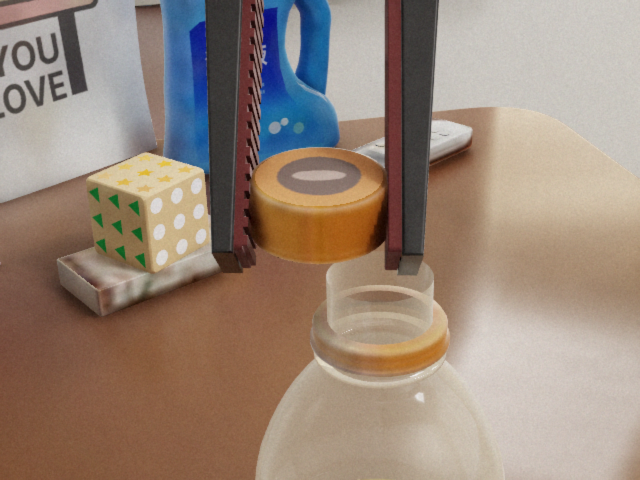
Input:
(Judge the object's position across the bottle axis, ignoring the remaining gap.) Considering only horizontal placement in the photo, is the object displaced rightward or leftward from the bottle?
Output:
It's displaced leftward.

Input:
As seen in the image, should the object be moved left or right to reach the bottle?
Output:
Right

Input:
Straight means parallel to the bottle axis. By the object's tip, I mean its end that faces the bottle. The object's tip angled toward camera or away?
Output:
away

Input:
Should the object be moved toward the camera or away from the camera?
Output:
away from the camera

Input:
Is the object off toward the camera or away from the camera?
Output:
toward the camera

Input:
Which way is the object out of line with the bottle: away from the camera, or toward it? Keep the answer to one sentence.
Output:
It is out of line toward the camera.
